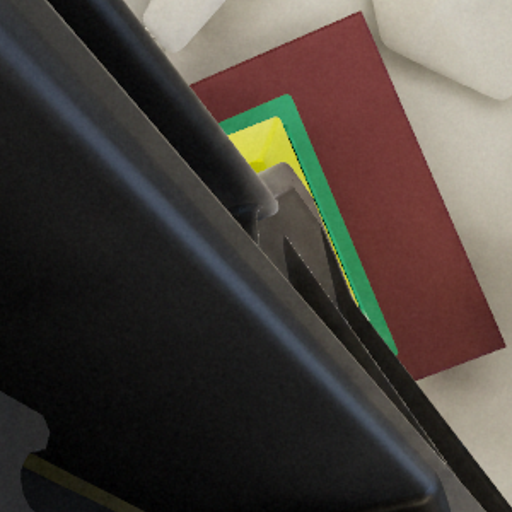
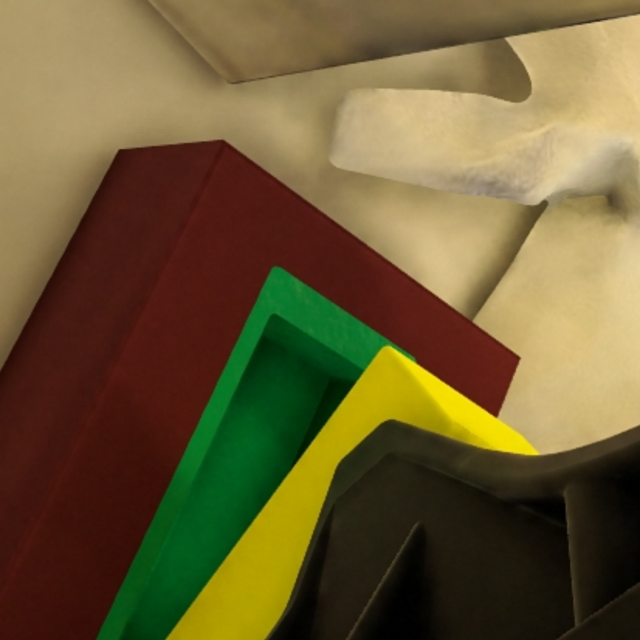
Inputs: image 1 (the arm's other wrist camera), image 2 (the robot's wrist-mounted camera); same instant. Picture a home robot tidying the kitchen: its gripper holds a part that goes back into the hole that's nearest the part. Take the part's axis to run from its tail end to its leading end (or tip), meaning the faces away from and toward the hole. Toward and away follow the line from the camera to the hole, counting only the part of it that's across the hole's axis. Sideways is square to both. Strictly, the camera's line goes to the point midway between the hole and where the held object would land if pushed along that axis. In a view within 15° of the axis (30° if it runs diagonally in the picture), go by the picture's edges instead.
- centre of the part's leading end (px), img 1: [268, 252]
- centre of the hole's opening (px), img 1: [276, 248]
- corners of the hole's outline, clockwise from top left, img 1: [181, 167], [287, 123], [374, 334], [264, 376]
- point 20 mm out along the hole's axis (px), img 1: [272, 246]
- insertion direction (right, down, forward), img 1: [0.13, 0.05, 0.99]
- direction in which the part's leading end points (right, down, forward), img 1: [0.18, -0.41, 0.90]
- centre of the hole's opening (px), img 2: [263, 507]
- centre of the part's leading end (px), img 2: [343, 540]
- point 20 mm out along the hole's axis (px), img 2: [334, 530]
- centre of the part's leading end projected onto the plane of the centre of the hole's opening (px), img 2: [256, 511]
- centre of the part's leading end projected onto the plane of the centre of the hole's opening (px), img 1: [273, 254]
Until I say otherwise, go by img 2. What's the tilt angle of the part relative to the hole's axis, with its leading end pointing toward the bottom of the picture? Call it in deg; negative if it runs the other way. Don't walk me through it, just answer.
-21.1
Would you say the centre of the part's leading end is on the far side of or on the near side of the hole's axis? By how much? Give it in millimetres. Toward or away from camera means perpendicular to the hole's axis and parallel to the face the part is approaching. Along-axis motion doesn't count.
1.2 mm to the near side
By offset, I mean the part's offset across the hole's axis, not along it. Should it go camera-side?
No.
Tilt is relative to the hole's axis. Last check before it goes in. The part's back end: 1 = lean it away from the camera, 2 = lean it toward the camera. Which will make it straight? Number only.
1
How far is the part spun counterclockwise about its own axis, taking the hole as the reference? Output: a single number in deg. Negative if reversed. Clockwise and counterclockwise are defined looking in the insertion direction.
-1.6
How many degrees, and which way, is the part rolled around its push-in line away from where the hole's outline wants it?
1.6° clockwise.
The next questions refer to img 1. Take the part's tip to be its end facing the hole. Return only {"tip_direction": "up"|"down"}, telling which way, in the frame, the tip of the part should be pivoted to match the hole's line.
{"tip_direction": "down"}
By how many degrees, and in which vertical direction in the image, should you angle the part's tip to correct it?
26.5° down
